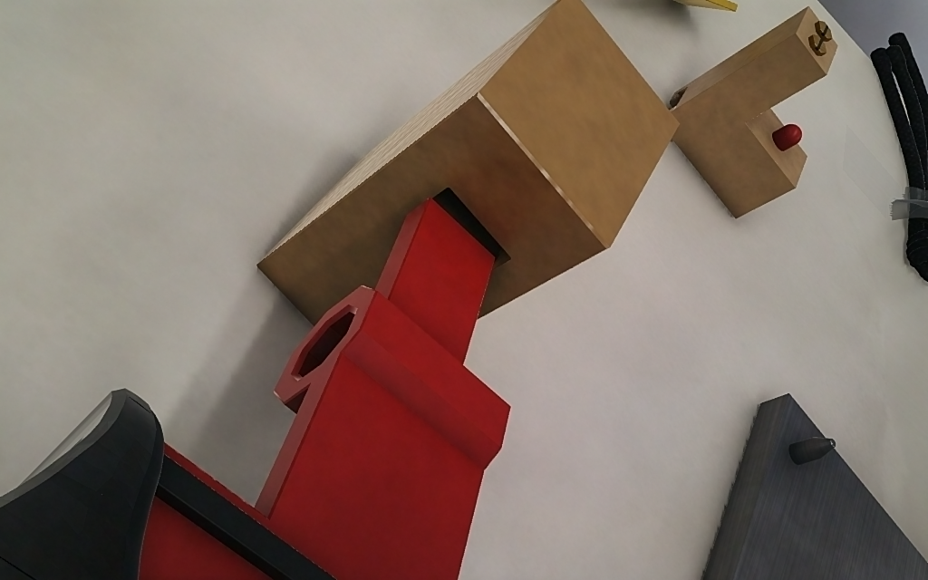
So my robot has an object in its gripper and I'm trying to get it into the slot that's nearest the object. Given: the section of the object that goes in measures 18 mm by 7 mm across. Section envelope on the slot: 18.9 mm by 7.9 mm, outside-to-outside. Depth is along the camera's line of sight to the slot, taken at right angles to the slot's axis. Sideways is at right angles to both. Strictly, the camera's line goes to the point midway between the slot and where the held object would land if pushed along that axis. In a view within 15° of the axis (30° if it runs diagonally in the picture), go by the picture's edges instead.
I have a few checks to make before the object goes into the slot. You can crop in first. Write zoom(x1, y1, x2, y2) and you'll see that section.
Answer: zoom(140, 100, 500, 460)
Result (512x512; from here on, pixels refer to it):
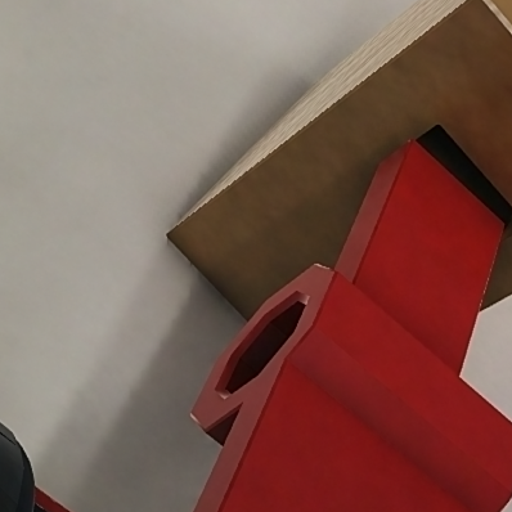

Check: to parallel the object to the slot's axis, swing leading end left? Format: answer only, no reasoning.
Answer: no

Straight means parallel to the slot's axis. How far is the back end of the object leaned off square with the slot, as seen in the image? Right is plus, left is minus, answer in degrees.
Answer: 11°

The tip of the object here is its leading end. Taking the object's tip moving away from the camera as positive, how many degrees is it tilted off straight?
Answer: 7°

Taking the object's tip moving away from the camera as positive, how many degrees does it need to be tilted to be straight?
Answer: -7°

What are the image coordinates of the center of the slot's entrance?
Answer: (465, 186)

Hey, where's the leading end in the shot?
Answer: (442, 193)

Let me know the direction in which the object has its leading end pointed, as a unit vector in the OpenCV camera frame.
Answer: [0.20, -0.61, 0.77]

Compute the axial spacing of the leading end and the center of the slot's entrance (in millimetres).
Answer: 3.5 mm

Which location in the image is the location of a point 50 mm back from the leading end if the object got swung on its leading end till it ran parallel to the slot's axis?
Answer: (257, 434)

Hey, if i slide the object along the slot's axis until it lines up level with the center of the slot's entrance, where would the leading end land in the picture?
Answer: (453, 180)

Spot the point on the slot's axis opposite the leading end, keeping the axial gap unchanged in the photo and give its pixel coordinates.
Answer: (455, 200)
